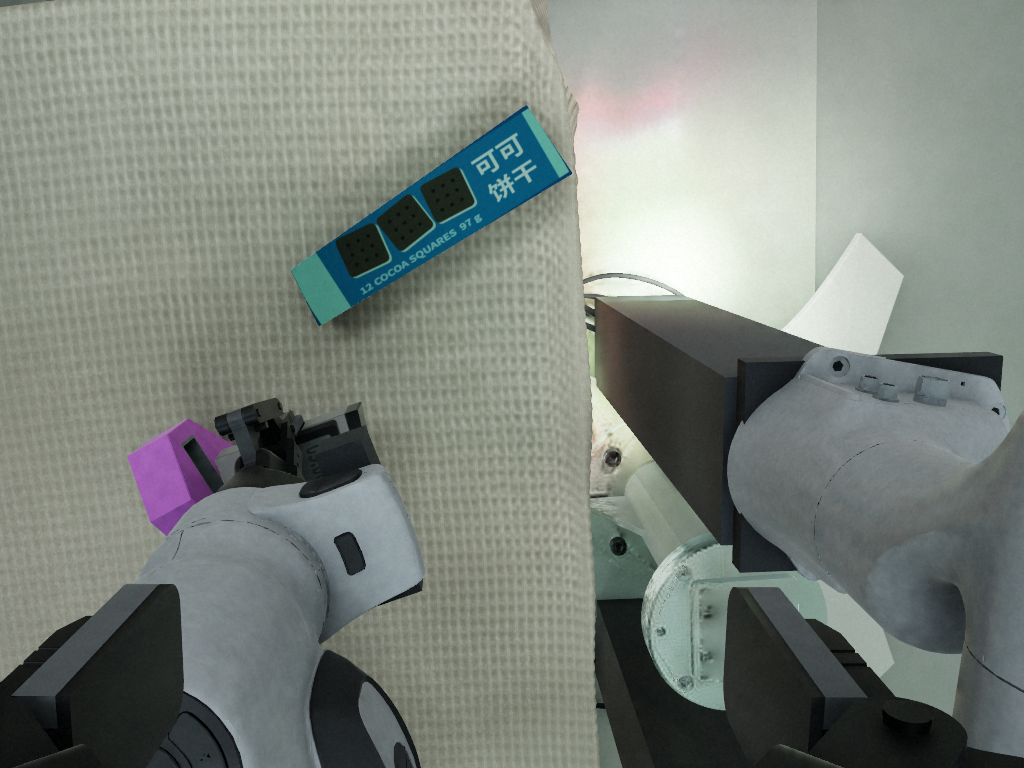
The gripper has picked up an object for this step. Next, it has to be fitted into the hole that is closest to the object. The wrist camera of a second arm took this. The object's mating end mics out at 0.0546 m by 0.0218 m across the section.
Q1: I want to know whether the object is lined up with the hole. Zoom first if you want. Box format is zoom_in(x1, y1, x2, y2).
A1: zoom_in(160, 320, 500, 660)
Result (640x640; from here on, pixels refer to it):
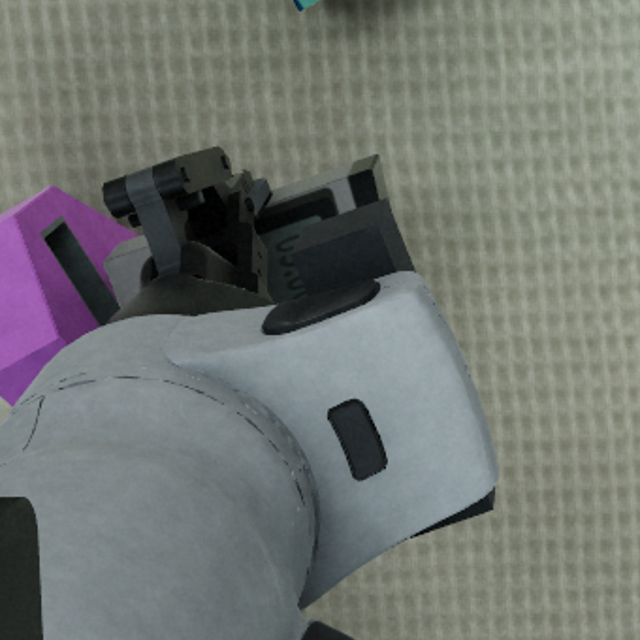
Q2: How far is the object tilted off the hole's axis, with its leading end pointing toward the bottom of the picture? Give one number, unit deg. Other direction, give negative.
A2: -12
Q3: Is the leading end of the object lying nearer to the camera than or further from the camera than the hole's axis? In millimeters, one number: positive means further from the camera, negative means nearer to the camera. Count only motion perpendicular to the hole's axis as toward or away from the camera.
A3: 6.1
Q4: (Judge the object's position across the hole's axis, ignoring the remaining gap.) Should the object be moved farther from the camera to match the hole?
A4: No
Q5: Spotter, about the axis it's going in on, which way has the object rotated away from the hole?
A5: Counterclockwise
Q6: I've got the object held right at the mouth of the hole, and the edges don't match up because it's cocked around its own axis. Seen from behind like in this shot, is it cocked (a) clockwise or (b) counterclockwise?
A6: b
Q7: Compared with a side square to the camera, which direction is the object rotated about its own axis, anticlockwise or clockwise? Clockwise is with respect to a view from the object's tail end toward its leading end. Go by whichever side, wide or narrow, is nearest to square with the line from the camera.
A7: Anticlockwise
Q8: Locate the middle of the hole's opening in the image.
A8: (97, 296)
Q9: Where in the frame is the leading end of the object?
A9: (135, 319)
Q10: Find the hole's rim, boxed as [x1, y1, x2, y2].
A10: [43, 221, 148, 374]
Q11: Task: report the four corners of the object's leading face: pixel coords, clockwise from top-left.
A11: (116, 243), (168, 372), (154, 395), (100, 262)
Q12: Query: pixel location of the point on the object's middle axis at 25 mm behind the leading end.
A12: (199, 299)
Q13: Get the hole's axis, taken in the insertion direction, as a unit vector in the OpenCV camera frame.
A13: [-0.88, 0.48, 0.04]
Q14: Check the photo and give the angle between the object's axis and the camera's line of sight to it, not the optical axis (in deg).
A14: 71
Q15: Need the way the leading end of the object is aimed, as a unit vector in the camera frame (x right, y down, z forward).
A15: [-0.96, 0.29, 0.03]
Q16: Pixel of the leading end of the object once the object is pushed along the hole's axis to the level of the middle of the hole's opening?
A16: (121, 326)
